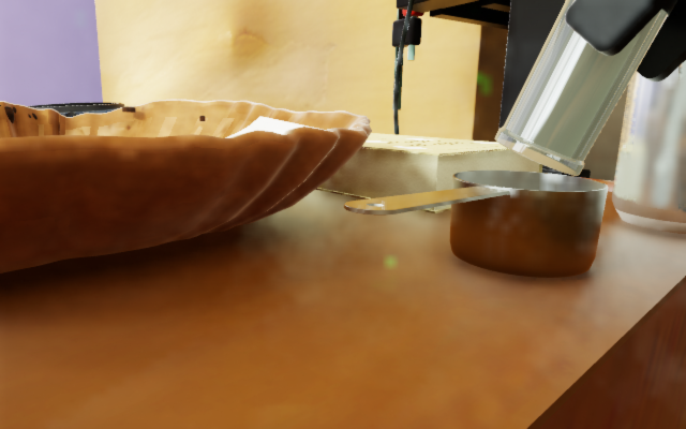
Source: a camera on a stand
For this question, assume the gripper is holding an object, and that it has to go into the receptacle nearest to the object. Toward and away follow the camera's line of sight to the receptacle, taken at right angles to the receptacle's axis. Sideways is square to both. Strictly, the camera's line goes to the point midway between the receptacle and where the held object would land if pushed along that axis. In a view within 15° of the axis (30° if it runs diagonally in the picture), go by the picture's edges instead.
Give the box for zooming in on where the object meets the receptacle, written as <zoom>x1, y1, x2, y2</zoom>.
<zoom>376, 0, 686, 310</zoom>
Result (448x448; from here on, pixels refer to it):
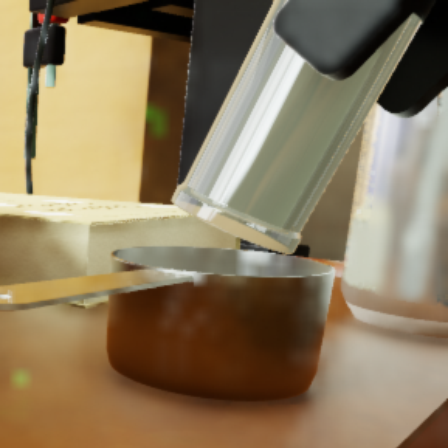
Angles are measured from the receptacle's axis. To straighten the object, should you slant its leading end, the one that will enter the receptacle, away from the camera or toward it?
toward
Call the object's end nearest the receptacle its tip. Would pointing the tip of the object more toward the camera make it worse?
No
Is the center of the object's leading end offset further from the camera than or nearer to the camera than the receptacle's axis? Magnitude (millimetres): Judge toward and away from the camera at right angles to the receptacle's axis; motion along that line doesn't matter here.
Can't tell exactly from this view: probably between 3 mm nearer and 11 mm further. A closer look or another angle would help.
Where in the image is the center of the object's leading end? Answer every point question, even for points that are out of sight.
x=230, y=225
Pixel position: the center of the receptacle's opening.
x=216, y=259
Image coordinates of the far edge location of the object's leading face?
x=231, y=219
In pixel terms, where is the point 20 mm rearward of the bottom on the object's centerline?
x=269, y=152
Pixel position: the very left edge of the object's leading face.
x=170, y=200
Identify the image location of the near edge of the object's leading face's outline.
x=229, y=233
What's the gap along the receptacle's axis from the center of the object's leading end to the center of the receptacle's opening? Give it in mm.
9 mm
